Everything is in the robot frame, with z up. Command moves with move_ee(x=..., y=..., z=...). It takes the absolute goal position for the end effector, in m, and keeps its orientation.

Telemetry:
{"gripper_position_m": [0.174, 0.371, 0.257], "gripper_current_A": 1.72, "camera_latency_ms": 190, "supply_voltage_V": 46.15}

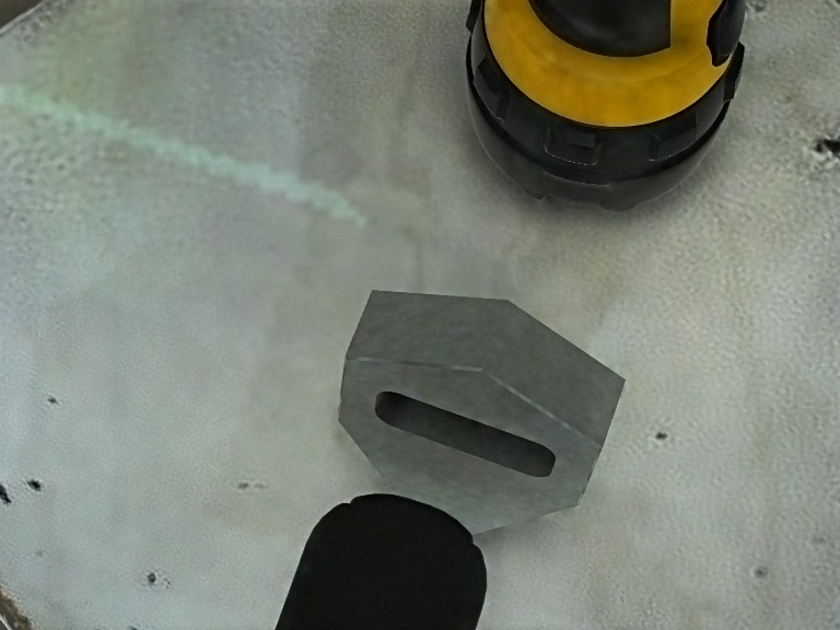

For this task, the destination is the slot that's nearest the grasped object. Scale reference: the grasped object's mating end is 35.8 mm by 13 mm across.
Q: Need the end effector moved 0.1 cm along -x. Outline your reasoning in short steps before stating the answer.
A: Now at [0.174, 0.371, 0.257]
Move by [-0.001, 0.000, 0.000]
x: 0.174 - 0.001 = 0.173
y: 0.371 + 0.000 = 0.371
z: 0.257 + 0.000 = 0.257
Answer: move_ee(x=0.173, y=0.371, z=0.257)
